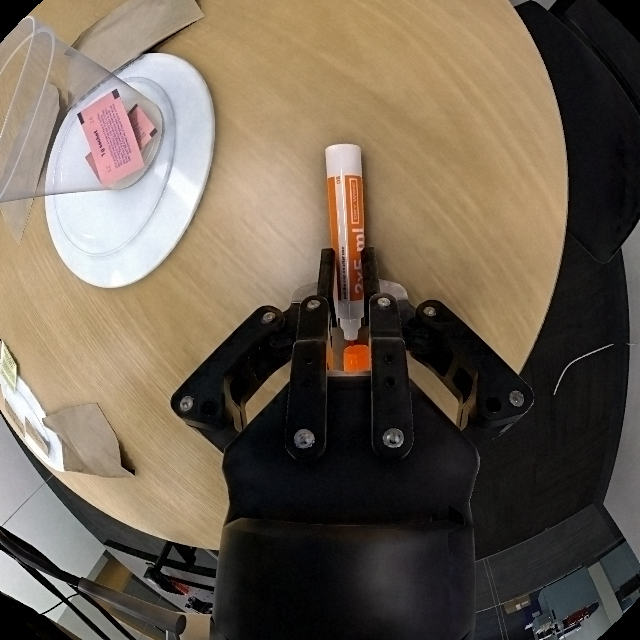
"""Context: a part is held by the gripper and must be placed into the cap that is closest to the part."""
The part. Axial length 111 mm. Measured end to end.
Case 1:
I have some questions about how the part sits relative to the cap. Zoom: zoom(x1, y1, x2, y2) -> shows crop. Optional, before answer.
zoom(310, 270, 410, 370)
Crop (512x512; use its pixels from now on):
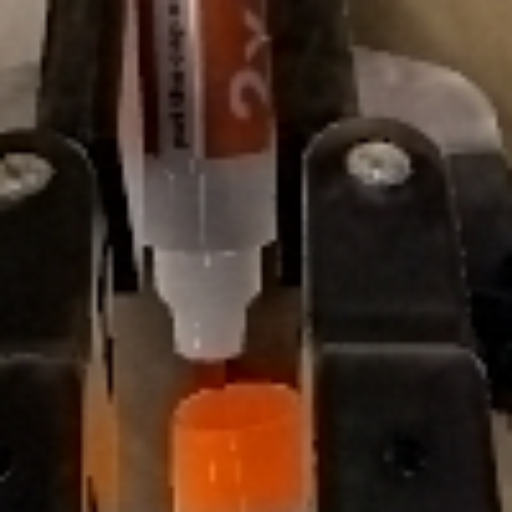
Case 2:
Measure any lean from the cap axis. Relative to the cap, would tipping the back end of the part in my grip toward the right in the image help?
No
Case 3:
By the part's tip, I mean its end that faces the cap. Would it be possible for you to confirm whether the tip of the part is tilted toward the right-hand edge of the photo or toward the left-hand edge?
It is tilted toward the left-hand edge.
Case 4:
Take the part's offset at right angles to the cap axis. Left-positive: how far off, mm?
3 mm
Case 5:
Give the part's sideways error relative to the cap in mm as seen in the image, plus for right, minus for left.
-3 mm
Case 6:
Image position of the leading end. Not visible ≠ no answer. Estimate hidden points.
(210, 395)
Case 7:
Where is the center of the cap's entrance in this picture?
(237, 406)
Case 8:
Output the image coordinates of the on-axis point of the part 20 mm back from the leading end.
(206, 224)
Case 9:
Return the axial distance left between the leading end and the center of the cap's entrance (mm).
2
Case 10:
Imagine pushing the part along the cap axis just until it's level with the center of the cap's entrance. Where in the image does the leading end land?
(212, 409)
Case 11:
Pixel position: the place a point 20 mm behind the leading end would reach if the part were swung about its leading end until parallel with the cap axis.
(186, 226)
